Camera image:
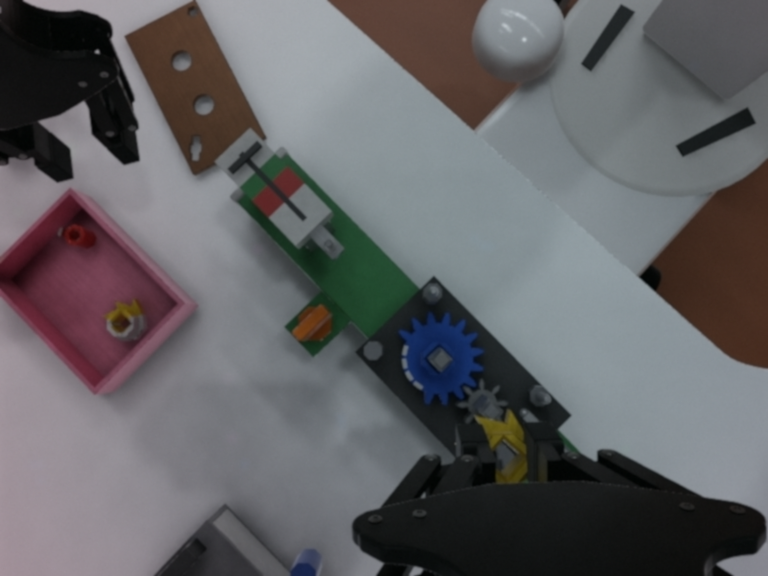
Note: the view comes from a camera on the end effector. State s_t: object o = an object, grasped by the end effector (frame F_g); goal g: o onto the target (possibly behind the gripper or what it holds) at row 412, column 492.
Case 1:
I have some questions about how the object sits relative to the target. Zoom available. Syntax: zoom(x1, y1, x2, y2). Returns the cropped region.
zoom(430, 360, 580, 510)
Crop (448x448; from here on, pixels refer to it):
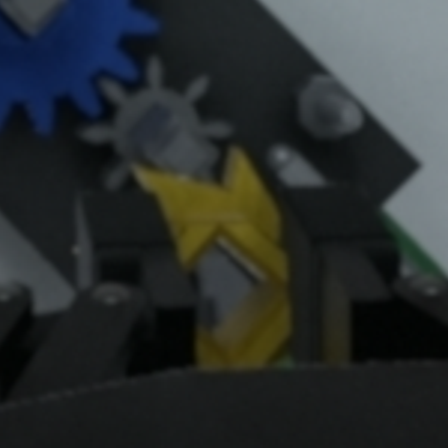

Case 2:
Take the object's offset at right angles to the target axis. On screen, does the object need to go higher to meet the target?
Yes

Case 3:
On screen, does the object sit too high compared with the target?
No

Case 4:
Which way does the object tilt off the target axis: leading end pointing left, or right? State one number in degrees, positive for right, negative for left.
0
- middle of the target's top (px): [186, 156]
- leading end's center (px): [206, 280]
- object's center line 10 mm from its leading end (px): [219, 291]
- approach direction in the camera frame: [0.04, 0.09, 1.00]
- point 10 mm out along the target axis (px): [195, 164]

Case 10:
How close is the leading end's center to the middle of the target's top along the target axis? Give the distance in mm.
Unclear when looking along the axis: about 45 to 75 mm. A look from the side would help.
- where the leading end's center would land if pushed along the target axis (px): [141, 201]
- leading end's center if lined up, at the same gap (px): [264, 221]
